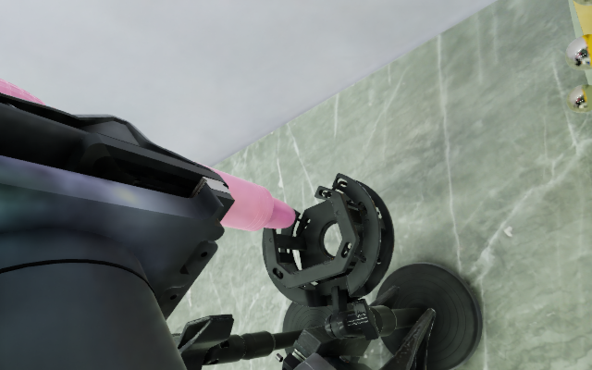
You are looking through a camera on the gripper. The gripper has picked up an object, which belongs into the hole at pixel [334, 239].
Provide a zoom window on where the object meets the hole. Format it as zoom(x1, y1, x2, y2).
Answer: zoom(190, 120, 390, 320)
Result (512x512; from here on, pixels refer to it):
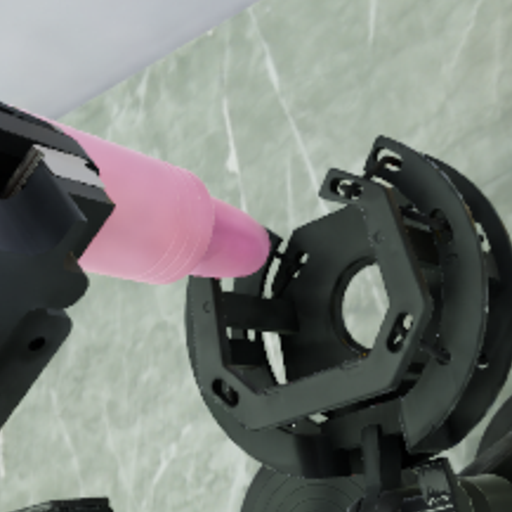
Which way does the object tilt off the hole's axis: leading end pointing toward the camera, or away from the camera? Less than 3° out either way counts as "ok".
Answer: ok
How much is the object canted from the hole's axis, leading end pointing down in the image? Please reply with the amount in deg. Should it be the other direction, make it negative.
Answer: 1
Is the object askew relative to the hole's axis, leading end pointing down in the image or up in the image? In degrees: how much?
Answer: 1° down
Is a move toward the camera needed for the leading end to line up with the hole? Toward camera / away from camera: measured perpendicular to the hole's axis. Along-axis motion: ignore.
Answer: yes
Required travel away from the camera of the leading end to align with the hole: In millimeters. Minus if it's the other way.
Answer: -17.9
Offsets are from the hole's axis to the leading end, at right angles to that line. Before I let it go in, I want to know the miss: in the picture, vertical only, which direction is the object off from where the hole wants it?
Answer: Up
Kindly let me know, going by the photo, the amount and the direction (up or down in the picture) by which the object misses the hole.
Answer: Up, 8.5 mm
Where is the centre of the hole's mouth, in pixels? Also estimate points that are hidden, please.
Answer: (370, 306)
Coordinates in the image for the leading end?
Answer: (249, 248)
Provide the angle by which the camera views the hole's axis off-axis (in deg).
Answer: 31
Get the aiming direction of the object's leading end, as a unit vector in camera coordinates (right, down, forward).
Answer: [0.59, 0.23, 0.77]
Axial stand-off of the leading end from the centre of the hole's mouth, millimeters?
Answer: 45.4 mm
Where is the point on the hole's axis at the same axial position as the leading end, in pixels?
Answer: (290, 288)
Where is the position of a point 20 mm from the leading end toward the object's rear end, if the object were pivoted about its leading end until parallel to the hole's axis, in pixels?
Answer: (206, 237)
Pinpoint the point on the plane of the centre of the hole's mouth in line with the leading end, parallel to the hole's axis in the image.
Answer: (331, 269)
